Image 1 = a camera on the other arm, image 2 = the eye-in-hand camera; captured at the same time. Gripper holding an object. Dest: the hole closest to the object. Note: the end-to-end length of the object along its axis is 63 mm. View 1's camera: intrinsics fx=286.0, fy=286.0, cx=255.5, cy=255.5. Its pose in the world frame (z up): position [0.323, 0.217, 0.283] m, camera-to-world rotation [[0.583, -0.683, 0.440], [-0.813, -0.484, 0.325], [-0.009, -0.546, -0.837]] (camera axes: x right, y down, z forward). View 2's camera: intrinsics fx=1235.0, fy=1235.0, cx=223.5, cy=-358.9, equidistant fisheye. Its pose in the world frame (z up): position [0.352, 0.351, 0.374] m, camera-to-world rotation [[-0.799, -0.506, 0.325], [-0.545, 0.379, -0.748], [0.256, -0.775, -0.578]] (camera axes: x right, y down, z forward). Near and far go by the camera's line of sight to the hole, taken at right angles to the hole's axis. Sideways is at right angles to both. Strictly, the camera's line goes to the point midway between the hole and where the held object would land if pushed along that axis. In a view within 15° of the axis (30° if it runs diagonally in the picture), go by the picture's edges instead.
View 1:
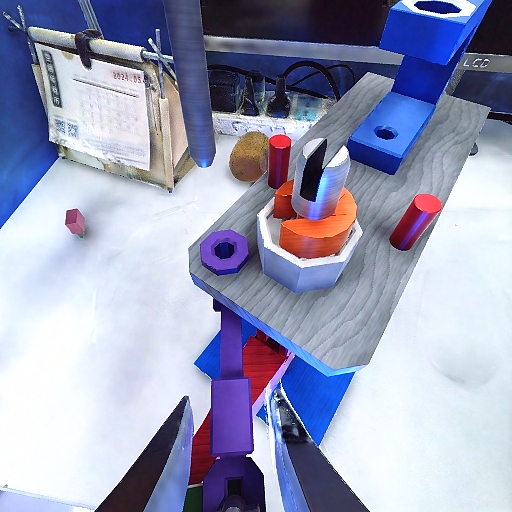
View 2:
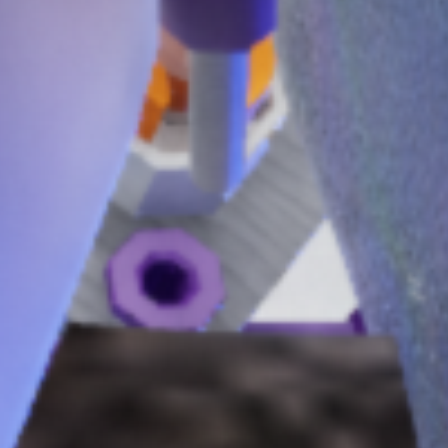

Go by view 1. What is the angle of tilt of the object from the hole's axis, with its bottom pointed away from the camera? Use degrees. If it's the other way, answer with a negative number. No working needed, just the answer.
-14
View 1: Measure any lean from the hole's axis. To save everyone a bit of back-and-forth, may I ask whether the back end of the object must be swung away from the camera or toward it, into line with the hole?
Toward
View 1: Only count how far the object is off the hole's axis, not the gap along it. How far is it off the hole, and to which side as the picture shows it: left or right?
1.1 mm to the left
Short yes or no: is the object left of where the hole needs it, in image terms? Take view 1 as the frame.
Yes
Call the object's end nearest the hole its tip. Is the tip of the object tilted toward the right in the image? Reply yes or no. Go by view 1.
no
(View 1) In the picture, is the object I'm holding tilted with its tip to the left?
Yes
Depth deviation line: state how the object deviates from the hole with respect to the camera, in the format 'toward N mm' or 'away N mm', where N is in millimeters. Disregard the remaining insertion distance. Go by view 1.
away 2.2 mm
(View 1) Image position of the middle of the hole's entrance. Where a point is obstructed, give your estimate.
[224, 248]
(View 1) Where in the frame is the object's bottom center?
[204, 165]
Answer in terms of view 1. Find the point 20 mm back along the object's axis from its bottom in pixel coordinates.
[192, 80]
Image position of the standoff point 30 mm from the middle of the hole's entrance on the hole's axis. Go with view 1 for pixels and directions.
[213, 189]
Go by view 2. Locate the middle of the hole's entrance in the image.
[168, 279]
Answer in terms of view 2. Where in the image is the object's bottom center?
[216, 182]
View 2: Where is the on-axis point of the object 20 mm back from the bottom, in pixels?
[218, 105]
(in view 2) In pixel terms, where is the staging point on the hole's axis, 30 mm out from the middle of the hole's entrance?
[216, 197]
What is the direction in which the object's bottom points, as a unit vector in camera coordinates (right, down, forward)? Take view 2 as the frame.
[-0.01, 0.80, 0.61]
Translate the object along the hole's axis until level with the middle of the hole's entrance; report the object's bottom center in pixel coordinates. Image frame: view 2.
[156, 287]
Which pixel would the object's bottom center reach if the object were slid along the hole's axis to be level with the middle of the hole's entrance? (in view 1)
[220, 244]
